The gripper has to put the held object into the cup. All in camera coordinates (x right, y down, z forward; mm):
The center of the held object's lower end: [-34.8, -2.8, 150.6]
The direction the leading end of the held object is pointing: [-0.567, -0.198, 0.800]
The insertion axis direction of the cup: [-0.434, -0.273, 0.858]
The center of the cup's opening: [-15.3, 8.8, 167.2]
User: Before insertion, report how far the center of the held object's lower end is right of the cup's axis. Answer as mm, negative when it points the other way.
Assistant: -22.9
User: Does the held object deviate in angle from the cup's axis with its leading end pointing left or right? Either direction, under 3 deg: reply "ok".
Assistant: left
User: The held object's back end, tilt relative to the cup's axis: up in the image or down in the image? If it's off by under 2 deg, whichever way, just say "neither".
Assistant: up
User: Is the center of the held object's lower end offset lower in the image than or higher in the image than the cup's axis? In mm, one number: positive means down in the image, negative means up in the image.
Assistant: -16.1
